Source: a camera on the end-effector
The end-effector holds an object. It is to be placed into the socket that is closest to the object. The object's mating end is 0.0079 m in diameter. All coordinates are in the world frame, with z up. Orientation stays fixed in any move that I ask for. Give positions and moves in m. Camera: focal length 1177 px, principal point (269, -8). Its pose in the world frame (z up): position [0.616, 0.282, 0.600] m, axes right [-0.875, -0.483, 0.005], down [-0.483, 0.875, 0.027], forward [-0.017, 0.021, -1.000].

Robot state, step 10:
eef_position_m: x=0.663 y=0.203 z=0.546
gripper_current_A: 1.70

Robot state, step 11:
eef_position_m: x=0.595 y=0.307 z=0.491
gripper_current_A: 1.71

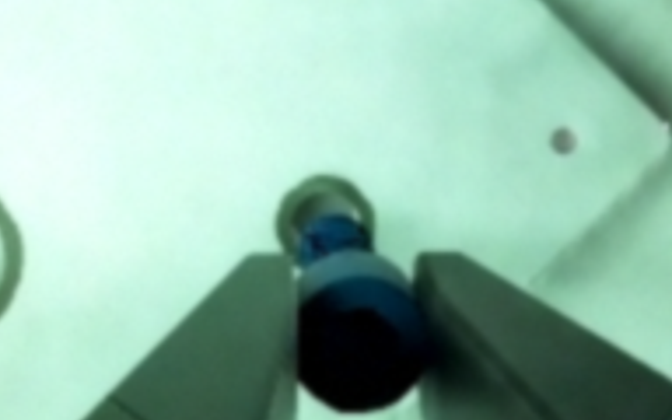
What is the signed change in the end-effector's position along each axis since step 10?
x=-0.068 y=0.104 z=-0.055
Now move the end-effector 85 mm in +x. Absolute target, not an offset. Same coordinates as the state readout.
x=0.680 y=0.307 z=0.491
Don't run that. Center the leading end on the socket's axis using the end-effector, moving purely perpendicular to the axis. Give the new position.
x=0.594 y=0.309 z=0.491
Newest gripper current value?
1.71 A
